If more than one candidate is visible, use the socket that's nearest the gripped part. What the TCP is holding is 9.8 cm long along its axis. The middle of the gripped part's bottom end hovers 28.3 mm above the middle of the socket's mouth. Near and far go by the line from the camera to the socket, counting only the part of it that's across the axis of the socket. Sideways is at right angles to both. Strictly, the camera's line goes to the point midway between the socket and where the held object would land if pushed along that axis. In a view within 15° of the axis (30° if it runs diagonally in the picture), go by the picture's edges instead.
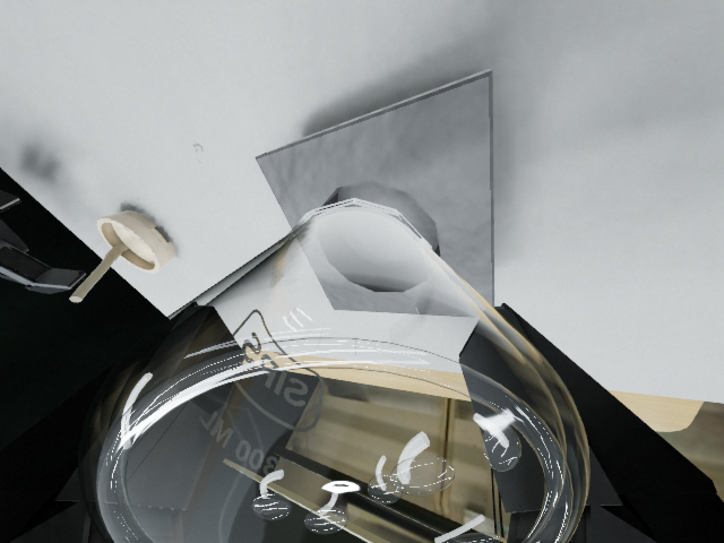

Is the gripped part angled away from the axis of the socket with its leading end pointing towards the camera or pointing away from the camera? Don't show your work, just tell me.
Away
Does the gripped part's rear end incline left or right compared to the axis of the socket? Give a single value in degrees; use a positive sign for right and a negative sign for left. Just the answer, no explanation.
9
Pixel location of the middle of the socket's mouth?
(373, 245)
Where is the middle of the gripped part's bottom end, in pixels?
(355, 275)
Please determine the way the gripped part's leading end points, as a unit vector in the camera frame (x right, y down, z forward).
[0.00, -0.35, 0.94]
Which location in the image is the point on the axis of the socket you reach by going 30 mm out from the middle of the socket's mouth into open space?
(355, 277)
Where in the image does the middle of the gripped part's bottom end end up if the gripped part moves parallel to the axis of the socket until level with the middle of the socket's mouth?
(372, 245)
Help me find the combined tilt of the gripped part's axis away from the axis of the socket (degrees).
29
